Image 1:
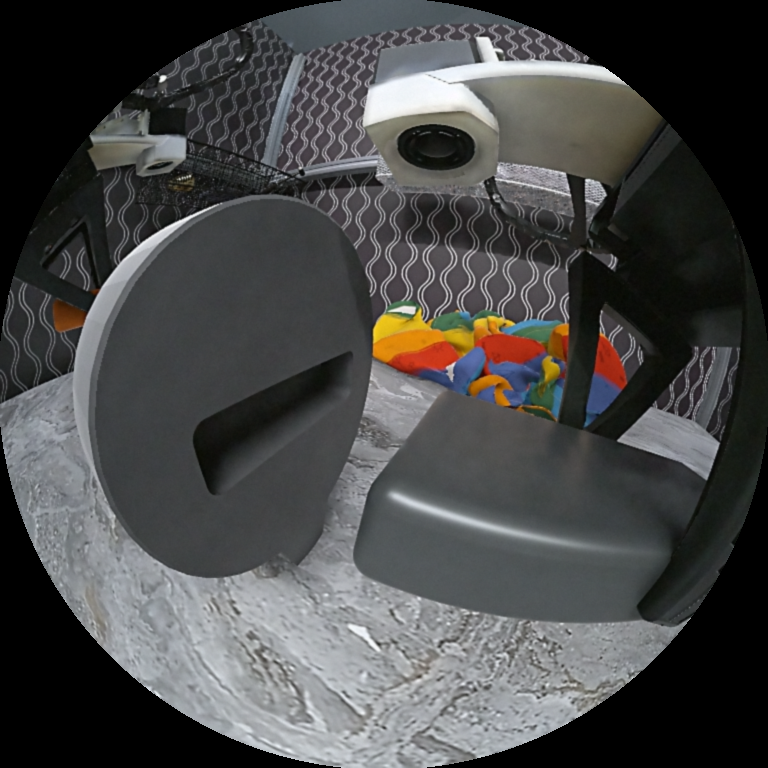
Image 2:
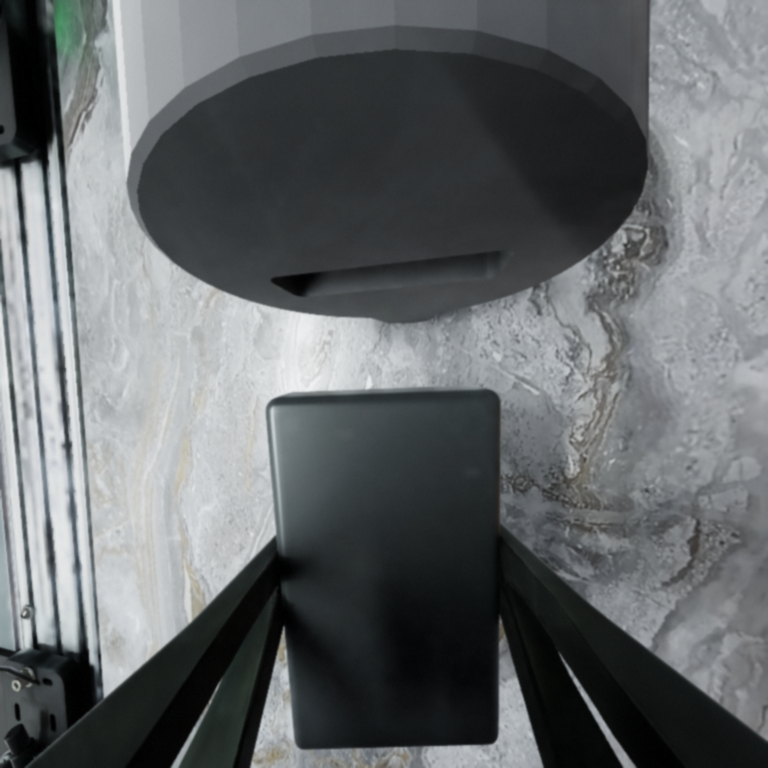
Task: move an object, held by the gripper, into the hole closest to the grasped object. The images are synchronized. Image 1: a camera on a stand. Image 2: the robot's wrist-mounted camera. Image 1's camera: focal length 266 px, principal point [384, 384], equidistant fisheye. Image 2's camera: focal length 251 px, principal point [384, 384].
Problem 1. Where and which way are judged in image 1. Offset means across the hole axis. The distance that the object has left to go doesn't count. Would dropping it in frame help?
No
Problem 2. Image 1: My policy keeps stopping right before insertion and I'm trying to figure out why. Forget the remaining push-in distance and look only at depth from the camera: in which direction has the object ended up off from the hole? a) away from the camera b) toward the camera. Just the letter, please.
b
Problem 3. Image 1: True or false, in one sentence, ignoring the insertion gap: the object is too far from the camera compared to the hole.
False, it is not too far from the camera.
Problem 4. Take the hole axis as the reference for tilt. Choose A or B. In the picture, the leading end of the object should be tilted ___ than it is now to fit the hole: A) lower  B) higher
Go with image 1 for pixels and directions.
A
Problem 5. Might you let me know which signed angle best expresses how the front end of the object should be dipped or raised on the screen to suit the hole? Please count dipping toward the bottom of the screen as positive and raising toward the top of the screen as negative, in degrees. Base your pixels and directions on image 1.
+3°
